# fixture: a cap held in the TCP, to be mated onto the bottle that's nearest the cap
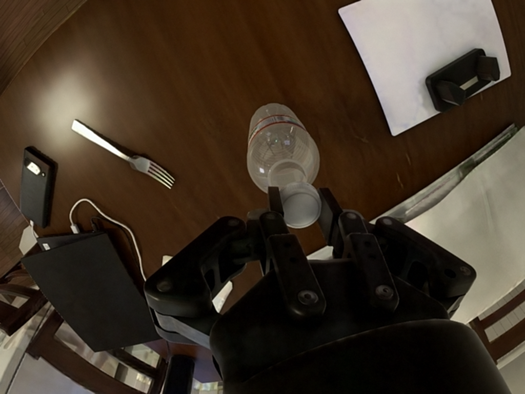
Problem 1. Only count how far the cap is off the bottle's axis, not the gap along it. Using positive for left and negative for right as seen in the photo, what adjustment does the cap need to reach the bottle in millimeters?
+2.3 mm
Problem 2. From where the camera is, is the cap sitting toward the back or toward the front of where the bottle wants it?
back
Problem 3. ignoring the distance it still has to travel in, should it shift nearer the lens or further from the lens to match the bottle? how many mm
nearer the lens, 5.4 mm
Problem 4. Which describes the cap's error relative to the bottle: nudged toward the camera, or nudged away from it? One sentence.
It's nudged away from the camera.
